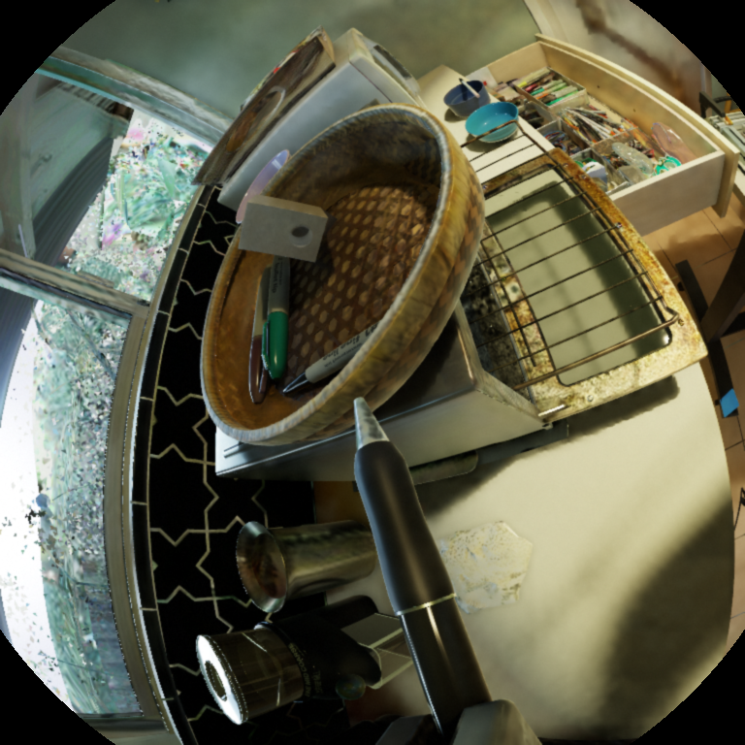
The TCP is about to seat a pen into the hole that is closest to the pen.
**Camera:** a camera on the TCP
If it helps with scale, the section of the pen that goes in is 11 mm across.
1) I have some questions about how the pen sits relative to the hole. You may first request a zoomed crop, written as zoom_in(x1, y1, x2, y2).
zoom_in(100, 140, 550, 590)
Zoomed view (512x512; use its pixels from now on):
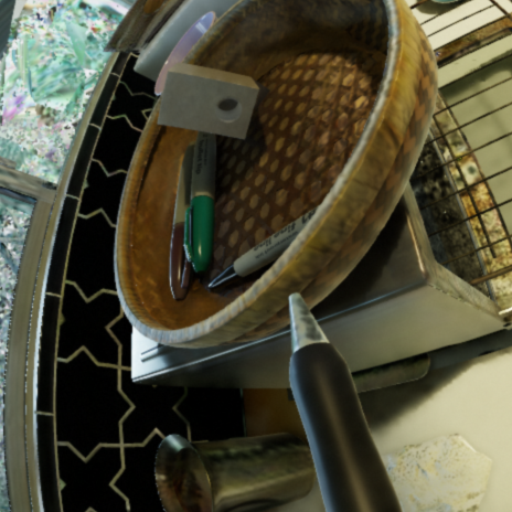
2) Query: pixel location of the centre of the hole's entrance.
(228, 110)
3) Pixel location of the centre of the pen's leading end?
(294, 297)
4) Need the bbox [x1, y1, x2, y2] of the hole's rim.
[215, 97, 241, 122]
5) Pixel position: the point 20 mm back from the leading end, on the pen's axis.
(320, 379)
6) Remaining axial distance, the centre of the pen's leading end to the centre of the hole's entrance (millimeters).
Hard to tell from nearly end-on: probably 154 to 176 mm. A side view would settle it.
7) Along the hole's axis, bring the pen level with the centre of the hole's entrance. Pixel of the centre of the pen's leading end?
(241, 116)
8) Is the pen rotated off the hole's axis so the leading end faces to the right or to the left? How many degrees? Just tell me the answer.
1 degree left
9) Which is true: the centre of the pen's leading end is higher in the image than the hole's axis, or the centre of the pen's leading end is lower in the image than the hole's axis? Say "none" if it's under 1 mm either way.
Lower
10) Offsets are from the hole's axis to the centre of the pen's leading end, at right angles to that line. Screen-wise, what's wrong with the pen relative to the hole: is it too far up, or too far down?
It's too far down on the screen.
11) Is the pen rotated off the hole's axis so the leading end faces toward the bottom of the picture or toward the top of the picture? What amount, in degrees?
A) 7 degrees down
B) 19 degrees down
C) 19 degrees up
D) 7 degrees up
D
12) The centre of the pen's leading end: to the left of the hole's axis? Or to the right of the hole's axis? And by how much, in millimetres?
7.1 mm right
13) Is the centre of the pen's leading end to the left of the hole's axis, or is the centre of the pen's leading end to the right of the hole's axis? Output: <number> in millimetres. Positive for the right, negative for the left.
7.1
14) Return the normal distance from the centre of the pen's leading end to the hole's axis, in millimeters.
8.5
